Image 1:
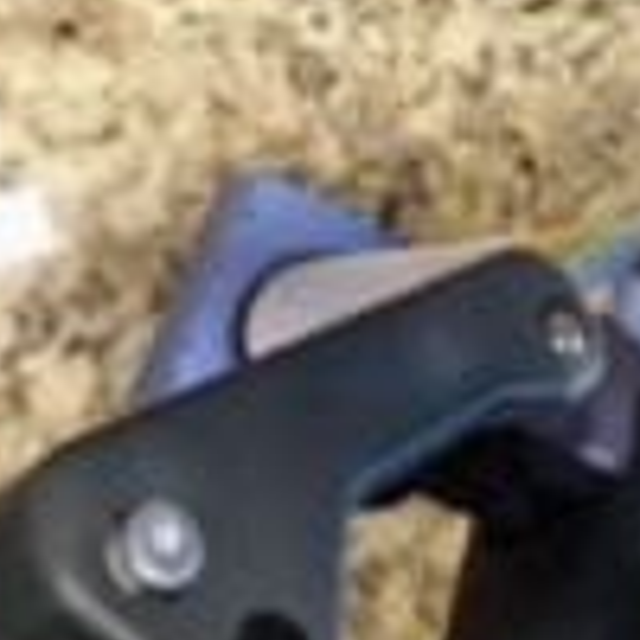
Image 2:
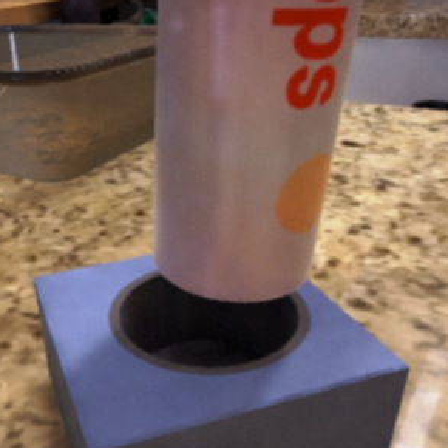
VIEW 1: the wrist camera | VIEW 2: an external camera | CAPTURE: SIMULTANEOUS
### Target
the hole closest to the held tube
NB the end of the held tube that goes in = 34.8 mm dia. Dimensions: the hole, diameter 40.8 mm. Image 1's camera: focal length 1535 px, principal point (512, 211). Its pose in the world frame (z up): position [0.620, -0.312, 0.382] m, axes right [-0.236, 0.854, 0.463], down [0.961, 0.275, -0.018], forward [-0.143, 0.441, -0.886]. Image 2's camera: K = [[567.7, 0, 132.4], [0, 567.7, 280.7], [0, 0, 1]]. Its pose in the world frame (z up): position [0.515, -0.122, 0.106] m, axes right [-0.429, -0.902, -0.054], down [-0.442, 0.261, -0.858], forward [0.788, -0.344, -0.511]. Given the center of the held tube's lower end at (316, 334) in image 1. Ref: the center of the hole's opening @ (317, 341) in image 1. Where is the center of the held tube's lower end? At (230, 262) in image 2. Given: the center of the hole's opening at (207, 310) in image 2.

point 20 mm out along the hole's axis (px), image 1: (348, 346)
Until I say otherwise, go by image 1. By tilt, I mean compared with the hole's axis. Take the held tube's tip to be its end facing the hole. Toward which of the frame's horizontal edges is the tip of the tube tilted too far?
Toward the bottom edge
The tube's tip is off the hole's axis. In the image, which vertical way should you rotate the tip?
Up
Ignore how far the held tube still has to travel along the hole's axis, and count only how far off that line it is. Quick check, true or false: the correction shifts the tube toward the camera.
False
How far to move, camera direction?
4.9 mm away from the camera.
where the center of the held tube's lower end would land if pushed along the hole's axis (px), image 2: (228, 306)
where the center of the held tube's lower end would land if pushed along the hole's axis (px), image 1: (299, 331)
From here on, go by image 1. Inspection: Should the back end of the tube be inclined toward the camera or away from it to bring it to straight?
The back end should be inclined 2.9° away from the camera.
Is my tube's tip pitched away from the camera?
Yes.
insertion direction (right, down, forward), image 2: [0.05, 0.86, 0.51]
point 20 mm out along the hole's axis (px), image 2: (208, 232)
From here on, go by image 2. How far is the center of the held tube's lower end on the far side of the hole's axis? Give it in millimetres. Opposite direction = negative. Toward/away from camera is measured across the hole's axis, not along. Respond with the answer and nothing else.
+1.9
